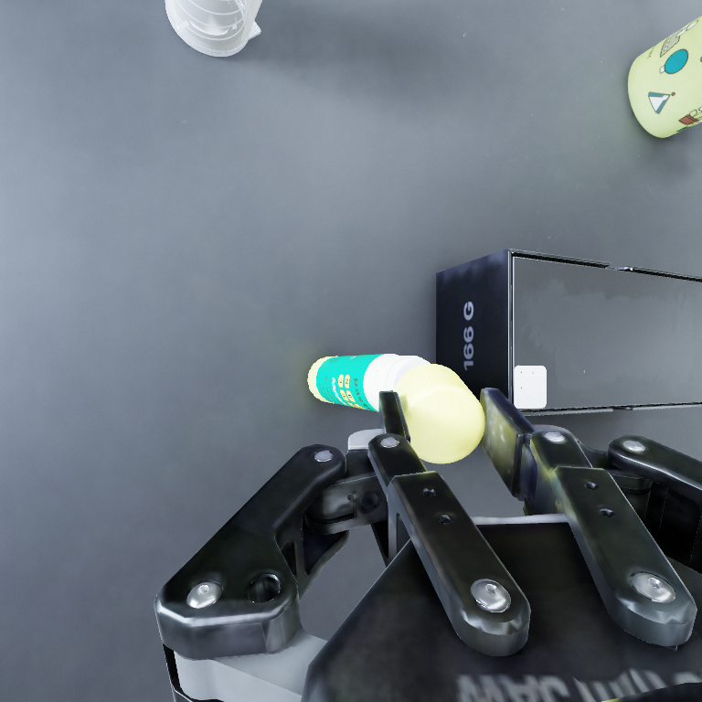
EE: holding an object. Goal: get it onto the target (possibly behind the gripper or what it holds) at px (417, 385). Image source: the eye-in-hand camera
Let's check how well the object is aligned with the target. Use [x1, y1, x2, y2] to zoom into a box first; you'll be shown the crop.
[350, 320, 520, 490]
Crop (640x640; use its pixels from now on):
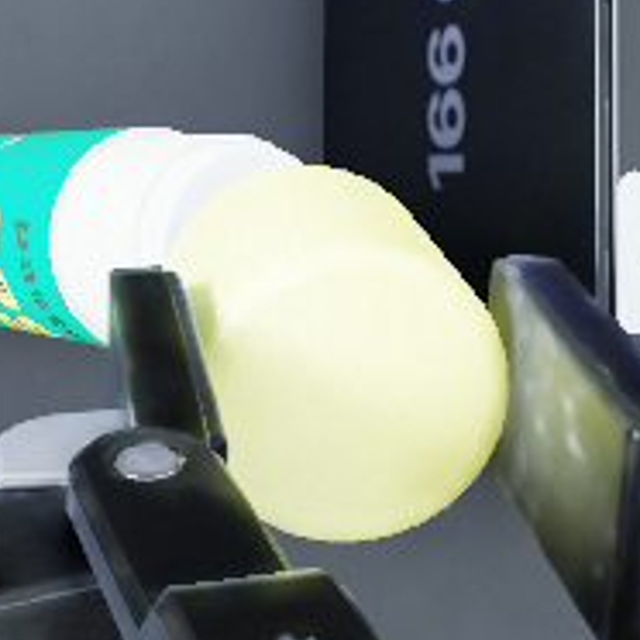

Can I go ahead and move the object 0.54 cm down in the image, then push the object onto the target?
Not yet. That move goes the wrong way. Tilt the object's rear end 18 degrees up in the image and 22 degrees away from the camera, pivoting on its leading end. Shift the object 0.54 cm up in the image. Then slide it straight on.

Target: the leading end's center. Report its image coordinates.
(297, 298)

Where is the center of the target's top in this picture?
(253, 247)

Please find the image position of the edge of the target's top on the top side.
(262, 141)

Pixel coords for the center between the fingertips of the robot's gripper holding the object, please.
(328, 349)

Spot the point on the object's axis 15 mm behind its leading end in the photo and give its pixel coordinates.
(323, 347)

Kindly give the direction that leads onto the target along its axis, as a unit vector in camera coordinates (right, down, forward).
[-0.40, 0.03, 0.91]

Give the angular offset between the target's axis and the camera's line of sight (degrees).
32

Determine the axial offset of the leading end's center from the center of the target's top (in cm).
1.16

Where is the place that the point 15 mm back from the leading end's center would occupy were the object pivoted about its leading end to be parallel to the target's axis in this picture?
(379, 307)

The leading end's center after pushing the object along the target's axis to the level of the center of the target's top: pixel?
(242, 291)
